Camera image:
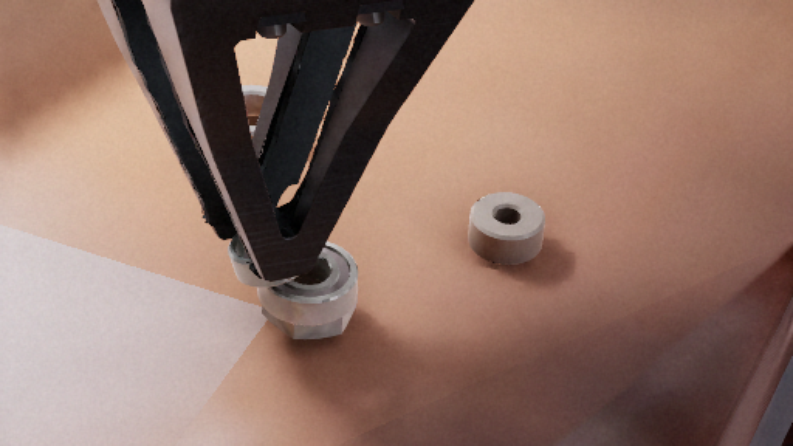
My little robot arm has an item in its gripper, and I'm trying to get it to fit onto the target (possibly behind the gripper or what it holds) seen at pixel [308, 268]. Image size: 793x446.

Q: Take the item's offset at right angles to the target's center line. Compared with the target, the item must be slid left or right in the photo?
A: Right
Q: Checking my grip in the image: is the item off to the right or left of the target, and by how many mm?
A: Left, 6.9 mm
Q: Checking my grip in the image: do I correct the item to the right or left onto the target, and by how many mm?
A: Right, 6.9 mm
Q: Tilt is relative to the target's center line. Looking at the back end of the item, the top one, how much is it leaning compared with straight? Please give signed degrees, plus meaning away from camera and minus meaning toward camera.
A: +6°
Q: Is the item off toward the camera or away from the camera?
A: toward the camera
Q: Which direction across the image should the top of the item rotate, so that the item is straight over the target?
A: Right
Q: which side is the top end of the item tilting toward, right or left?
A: left
